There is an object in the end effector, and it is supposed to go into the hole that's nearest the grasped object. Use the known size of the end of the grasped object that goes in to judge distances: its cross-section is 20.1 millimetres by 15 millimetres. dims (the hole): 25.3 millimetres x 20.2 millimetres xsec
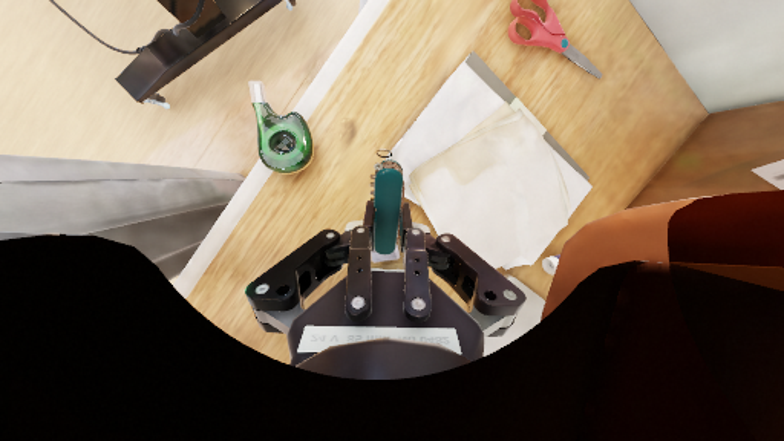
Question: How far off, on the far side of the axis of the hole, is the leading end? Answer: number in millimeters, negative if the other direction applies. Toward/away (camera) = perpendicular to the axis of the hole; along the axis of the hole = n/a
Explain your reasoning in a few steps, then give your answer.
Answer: Leading end at (384, 249), hole at (384, 251)
Gap along the axis ≈ 5.8 mm
Pushed straight in, it lands at (384, 253)
Its miss has a component of 1.7 px toward the camera
Scale that way ≈ 0.83 px/mm
Offset = 1.7 / 0.83 = 2.0 mm
=> -2.0
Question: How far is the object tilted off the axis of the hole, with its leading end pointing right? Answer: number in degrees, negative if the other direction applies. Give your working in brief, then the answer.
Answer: Leading end at (384, 249)
50 mm back along its center line: (386, 209)
If it were straight, that would be at (384, 209)
The difference has a component of 1.6 px right
At about 1.26 px/mm, that's 1.6 / 1.26 = 1.3 mm
Its back end leans asin(1.3 / 50) = 1° that way, so its leading end points left
=> -1
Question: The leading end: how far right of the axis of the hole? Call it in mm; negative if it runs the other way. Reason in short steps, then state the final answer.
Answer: Leading end at (384, 249), hole at (384, 251)
Gap along the axis ≈ 5.8 mm
Pushed straight in, it lands at (384, 253)
Its miss has a component of 0.4 px right
Scale that way ≈ 1.04 px/mm
Offset = 0.4 / 1.04 = 0.4 mm
=> 0.4
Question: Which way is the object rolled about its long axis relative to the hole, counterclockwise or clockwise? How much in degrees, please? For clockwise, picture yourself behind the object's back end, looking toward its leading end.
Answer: 12° clockwise
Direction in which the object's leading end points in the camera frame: [-0.05, 0.72, 0.70]
